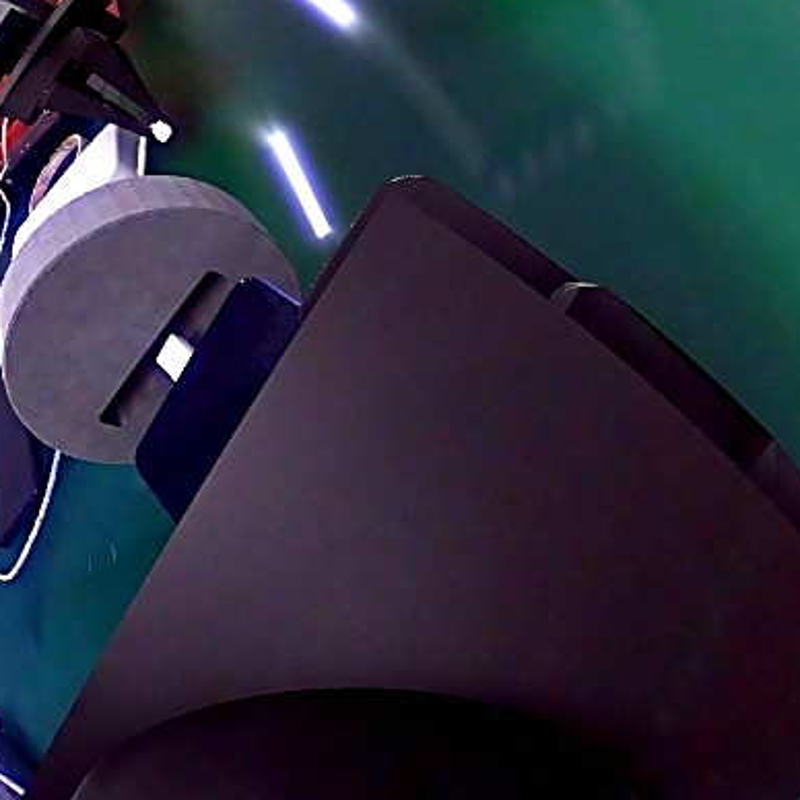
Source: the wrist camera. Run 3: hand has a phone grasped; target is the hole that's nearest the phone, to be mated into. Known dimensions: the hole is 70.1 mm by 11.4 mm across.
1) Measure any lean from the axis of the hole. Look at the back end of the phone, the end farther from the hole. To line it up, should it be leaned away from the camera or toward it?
Away

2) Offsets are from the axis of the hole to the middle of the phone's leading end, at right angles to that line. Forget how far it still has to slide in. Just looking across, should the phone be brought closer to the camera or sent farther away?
farther away

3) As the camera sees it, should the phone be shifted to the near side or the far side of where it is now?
the far side

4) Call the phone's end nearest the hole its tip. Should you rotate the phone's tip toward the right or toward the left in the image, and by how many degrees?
Toward the right, 11°

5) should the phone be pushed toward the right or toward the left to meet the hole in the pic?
toward the left
